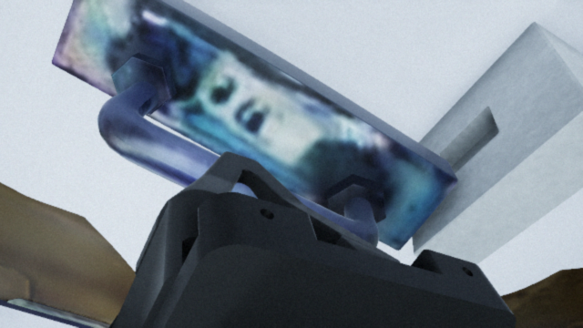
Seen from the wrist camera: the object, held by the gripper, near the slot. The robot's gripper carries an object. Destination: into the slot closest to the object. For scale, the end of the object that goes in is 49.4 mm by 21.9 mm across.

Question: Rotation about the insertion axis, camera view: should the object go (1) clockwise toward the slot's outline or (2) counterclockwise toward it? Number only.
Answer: 1
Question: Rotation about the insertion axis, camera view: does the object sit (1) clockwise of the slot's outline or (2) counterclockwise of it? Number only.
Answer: 2
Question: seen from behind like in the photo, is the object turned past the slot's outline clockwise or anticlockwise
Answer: anticlockwise
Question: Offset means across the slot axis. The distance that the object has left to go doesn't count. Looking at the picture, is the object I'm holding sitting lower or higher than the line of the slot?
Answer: lower
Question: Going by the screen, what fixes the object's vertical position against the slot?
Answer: Bring it higher
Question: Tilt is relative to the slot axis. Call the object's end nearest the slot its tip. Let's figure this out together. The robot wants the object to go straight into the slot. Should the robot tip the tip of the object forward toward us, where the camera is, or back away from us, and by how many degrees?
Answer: Back away from us, 5.4 degrees.
